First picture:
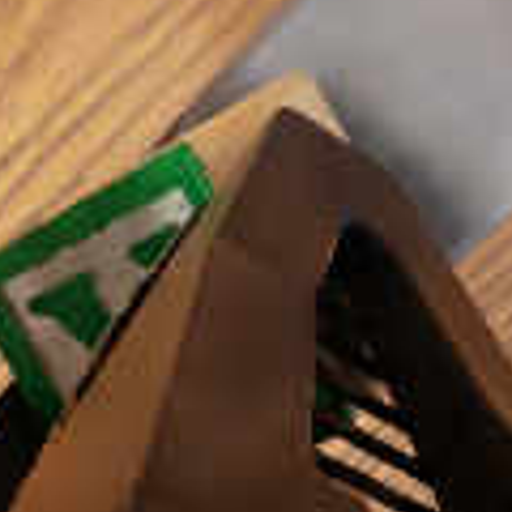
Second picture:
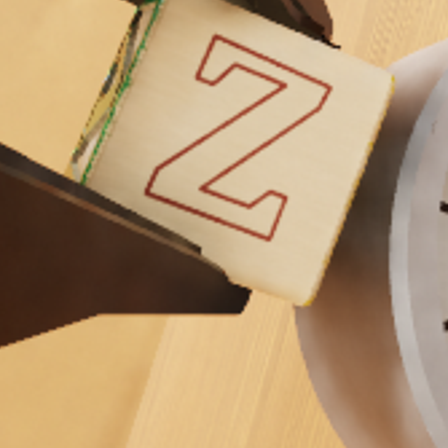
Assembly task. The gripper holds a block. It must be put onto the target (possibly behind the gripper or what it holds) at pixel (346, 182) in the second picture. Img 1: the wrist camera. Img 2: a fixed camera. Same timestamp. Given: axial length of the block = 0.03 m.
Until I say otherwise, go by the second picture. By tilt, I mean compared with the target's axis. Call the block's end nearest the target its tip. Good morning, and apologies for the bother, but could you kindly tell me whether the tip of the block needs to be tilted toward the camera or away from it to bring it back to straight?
Away
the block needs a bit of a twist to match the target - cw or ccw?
ccw
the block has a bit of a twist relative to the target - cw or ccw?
cw
